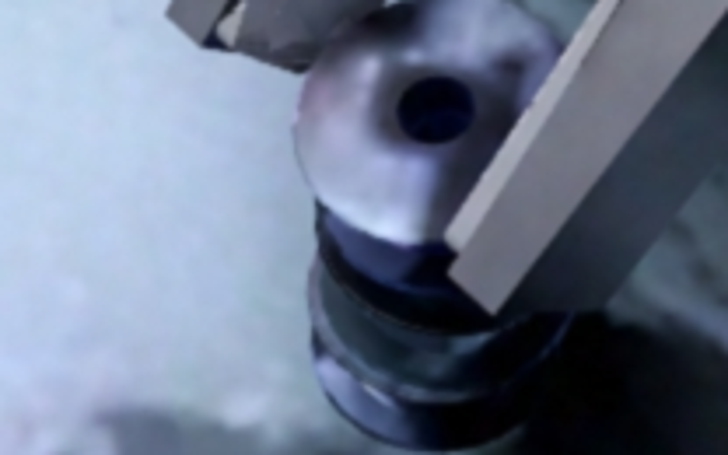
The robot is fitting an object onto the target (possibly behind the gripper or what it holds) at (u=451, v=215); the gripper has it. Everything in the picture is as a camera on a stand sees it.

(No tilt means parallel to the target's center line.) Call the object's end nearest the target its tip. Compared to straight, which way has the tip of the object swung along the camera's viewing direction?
Away from the camera
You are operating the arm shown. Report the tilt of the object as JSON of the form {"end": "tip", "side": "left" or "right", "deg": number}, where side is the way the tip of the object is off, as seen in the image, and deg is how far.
{"end": "tip", "side": "right", "deg": 8.2}
